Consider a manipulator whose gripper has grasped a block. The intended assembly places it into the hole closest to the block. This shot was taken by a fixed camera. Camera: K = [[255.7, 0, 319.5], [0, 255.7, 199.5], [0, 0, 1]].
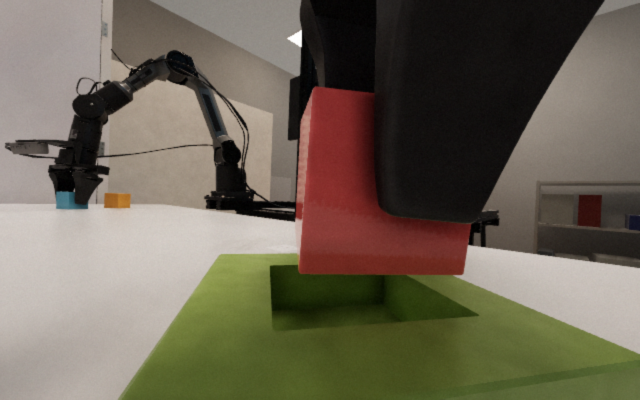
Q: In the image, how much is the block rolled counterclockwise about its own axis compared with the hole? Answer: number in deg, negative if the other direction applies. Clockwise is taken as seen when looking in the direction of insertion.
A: -5
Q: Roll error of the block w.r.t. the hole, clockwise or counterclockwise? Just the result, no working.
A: clockwise
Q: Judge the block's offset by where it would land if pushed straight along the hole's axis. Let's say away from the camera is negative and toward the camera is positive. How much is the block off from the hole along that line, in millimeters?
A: -6.2 mm
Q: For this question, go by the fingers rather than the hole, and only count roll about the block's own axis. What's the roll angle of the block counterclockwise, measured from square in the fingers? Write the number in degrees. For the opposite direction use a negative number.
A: -3
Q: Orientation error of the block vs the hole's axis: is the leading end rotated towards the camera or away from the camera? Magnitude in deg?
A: away, 7 degrees
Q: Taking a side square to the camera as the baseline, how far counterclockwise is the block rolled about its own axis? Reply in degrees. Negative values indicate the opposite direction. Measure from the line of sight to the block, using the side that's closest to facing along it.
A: 18
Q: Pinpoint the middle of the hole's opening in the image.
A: (349, 284)
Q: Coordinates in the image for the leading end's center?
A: (360, 248)
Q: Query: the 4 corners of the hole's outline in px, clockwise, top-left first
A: (267, 265), (384, 263), (481, 315), (273, 332)
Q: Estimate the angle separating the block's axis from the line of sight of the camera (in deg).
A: 73 degrees
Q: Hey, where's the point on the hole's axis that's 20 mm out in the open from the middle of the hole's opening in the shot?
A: (352, 215)
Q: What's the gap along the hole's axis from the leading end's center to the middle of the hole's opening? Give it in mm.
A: 9.6 mm
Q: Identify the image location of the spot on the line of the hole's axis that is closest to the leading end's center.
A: (350, 251)
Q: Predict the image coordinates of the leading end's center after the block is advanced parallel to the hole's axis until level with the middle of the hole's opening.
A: (359, 279)
